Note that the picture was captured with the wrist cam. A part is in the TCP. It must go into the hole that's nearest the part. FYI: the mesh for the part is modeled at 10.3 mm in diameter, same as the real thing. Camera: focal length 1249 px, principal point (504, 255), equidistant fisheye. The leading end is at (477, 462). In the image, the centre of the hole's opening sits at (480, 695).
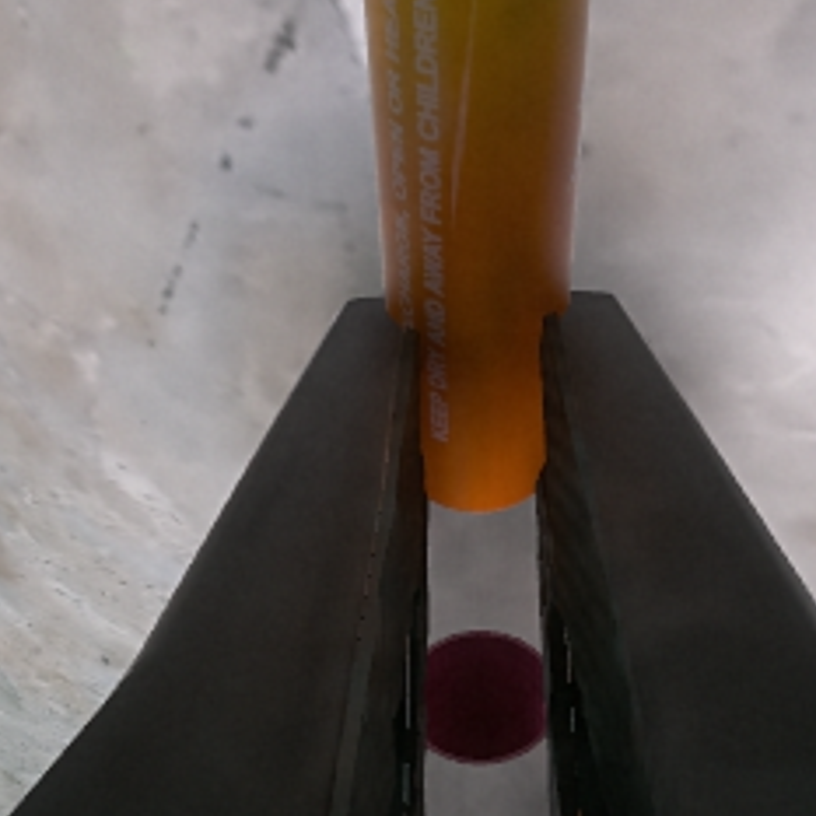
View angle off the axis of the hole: 30.3°
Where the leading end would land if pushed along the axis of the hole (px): (481, 671)
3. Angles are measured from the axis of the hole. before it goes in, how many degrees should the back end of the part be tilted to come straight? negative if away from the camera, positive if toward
-4.5°
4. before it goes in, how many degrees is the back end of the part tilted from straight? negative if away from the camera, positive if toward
+4.5°
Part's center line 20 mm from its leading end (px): (476, 237)
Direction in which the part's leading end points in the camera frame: [-0.01, 0.72, 0.69]
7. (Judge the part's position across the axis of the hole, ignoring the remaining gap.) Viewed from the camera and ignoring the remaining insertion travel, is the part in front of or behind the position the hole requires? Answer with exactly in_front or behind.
behind
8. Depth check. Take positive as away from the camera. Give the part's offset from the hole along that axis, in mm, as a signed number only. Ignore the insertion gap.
+2.3
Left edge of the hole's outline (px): (406, 696)
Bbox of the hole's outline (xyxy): [406, 635, 554, 759]
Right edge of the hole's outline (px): (554, 693)
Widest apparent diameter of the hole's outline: 147 px
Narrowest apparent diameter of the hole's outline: 124 px
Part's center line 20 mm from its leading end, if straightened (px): (473, 218)
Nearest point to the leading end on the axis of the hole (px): (476, 489)
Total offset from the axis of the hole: 2.3 mm
